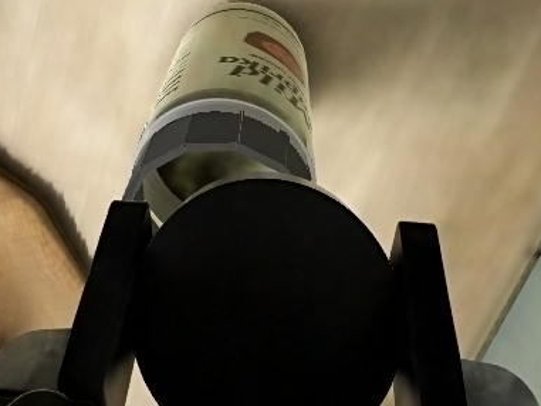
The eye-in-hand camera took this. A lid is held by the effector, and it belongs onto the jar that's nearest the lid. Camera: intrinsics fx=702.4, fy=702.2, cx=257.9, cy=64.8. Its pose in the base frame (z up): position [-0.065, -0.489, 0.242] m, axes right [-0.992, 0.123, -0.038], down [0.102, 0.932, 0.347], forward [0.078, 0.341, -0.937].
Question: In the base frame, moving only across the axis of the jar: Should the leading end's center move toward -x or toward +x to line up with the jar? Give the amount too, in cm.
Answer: +x, 1.09 cm
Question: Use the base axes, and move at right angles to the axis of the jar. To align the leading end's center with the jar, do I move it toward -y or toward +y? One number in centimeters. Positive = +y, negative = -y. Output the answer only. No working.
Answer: -0.65
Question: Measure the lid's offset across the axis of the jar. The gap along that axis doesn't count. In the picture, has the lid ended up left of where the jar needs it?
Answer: No
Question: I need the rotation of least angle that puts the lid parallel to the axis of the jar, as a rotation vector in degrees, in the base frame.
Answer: [-26, 5, 0]
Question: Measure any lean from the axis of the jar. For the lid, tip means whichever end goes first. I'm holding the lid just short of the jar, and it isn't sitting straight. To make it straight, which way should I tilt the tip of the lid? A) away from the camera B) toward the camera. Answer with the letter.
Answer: B
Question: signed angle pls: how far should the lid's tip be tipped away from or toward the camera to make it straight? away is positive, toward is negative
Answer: -26.9°
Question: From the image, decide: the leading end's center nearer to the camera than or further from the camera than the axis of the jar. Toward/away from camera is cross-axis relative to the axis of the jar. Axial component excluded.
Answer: Further
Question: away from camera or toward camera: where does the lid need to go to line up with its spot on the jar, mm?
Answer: toward camera, 3.9 mm
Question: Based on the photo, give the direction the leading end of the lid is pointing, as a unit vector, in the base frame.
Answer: [0.09, 0.44, -0.89]
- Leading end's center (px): [266, 294]
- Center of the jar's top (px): [215, 229]
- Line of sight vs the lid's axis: 11.6 degrees
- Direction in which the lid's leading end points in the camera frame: [0.00, 0.11, 0.99]
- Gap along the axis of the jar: 1.51 cm
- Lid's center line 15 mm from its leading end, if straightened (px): [263, 347]
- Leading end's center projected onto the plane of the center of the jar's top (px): [267, 250]
